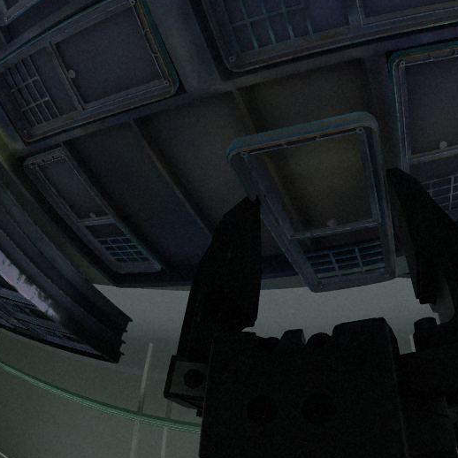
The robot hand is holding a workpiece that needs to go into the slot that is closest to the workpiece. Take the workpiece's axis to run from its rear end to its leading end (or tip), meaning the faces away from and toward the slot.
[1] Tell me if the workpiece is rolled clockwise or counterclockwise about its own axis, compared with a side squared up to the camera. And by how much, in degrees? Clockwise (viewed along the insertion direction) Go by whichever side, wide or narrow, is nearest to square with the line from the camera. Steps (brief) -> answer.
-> Across its leading end, its midline runs from (279, 232) to (388, 212)
Square to the camera, that would run from (277, 228) to (388, 217)
So it's rolled about 8° counterclockwise
=> counterclockwise, 8°
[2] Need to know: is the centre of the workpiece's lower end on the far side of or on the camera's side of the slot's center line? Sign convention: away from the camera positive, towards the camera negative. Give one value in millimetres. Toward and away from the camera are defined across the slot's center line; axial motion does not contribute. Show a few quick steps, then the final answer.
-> Leading end at (333, 223), slot at (335, 182)
Gap along the axis ≈ 32.3 mm
Pushed straight in, it lands at (328, 179)
Its miss has a component of 4.1 px towards the camera
Scale that way ≈ 1.29 px/mm
Offset = 4.1 / 1.29 = 3.2 mm
=> -3.2
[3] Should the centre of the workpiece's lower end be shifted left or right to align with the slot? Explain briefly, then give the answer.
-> Leading end at (333, 223), slot at (335, 182)
Gap along the axis ≈ 32.3 mm
Pushed straight in, it lands at (328, 179)
Its miss has a component of 6.8 px left
Scale that way ≈ 1.79 px/mm
Offset = 6.8 / 1.79 = 3.8 mm
=> right
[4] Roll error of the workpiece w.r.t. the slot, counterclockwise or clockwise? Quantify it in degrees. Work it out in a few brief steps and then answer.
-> Across its leading end, its midline runs from (279, 232) to (388, 212)
Matched to the slot, that would run from (280, 233) to (388, 211)
So it's rolled about 2° clockwise
=> clockwise, 2°
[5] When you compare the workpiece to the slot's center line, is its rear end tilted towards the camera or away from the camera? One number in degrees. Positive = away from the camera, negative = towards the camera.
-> +5
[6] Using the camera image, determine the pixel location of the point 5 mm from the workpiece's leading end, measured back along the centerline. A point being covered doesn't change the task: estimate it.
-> (334, 232)
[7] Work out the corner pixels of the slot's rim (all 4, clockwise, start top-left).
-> (236, 88), (364, 53), (400, 240), (317, 258)
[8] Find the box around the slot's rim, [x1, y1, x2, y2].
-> [236, 53, 400, 258]
